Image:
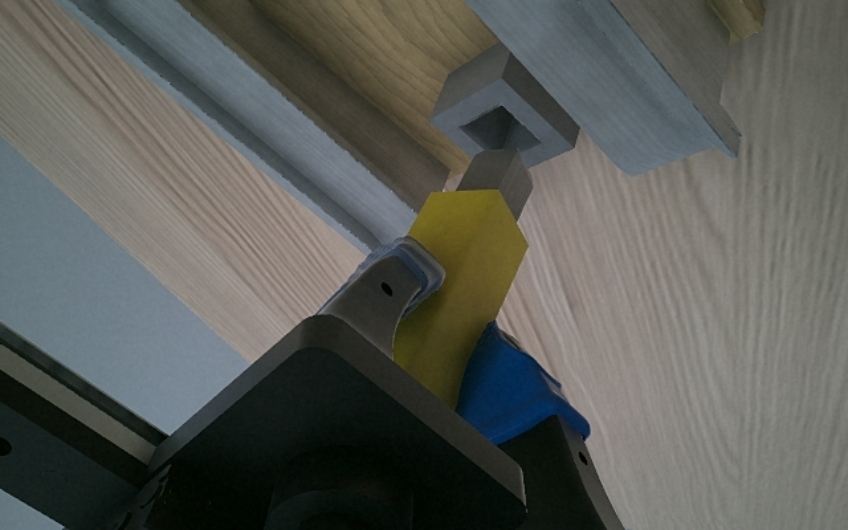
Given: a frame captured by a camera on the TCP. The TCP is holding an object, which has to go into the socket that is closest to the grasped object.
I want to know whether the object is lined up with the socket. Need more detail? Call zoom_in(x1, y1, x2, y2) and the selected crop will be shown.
zoom_in(440, 40, 710, 310)
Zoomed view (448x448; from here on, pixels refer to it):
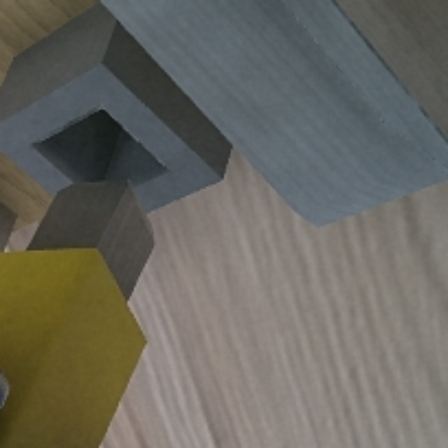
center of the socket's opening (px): (99, 157)
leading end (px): (113, 204)
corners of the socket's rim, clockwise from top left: (34, 145), (100, 108), (165, 170), (98, 201)
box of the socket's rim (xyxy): [34, 108, 165, 201]
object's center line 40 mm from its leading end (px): (8, 409)
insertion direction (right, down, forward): [0.31, -0.82, 0.49]
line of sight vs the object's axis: 49.5°
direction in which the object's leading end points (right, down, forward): [0.41, -0.76, 0.51]
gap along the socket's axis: 10.5 mm
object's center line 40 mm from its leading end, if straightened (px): (38, 426)
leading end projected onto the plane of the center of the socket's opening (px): (130, 153)
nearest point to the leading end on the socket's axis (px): (81, 207)
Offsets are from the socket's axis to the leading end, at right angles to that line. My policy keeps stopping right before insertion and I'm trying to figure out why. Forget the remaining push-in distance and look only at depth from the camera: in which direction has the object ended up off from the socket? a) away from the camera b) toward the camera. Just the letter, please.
b
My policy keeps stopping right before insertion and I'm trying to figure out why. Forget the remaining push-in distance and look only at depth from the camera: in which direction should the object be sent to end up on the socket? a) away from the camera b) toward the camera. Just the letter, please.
a
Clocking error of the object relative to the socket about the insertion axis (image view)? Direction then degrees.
CW 19.2 deg
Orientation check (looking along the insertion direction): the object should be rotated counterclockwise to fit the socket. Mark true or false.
True
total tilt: 6.8°
